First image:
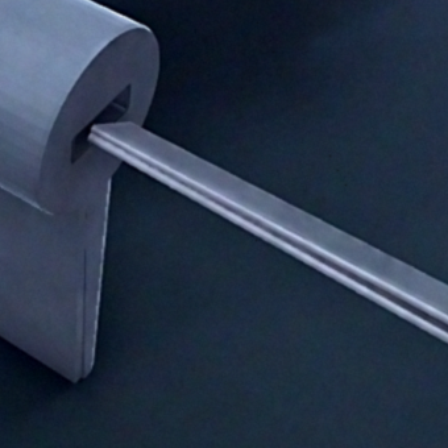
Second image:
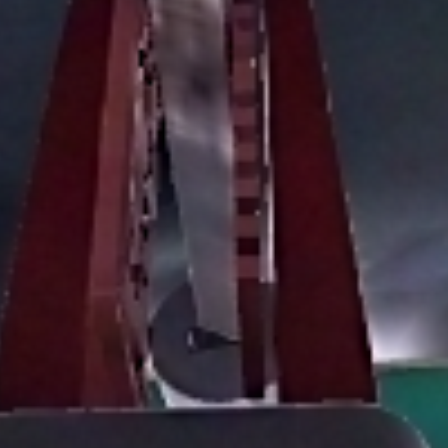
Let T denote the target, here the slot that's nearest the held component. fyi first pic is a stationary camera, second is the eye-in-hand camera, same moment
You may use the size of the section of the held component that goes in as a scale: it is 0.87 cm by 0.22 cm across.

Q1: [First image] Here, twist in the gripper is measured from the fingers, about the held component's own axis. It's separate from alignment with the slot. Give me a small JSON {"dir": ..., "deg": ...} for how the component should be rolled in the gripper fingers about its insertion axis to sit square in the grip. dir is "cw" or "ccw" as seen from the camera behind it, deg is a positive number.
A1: {"dir": "ccw", "deg": 25}

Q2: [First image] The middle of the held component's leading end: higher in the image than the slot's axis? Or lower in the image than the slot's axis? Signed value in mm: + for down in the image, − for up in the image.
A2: 0.3

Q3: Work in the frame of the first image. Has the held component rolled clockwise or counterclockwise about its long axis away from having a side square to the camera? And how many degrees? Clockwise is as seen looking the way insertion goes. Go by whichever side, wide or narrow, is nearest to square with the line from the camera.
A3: 17° counterclockwise

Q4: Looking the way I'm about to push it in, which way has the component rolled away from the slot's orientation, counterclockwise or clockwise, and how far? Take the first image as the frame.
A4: Clockwise, 34°.

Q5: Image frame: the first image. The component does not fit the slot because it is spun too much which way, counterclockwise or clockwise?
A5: clockwise

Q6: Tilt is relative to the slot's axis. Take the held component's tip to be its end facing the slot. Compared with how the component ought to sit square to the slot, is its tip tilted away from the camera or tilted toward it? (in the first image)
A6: Away from the camera
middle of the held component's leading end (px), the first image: (109, 130)
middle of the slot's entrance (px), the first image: (101, 123)
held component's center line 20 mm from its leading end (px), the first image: (257, 211)
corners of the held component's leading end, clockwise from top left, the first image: (92, 124), (131, 121), (125, 137), (86, 140)
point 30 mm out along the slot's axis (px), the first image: (337, 245)
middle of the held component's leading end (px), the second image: (225, 330)
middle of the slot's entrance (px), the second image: (223, 334)
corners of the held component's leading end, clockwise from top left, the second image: (203, 315), (253, 334), (247, 345), (198, 325)
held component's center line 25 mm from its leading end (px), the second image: (217, 244)
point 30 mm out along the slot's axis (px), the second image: (195, 222)
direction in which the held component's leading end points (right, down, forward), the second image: [-0.03, 0.51, 0.86]
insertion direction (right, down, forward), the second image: [0.05, 0.54, 0.84]
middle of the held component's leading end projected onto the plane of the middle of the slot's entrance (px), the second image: (226, 335)
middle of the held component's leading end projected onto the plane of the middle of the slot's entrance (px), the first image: (98, 125)
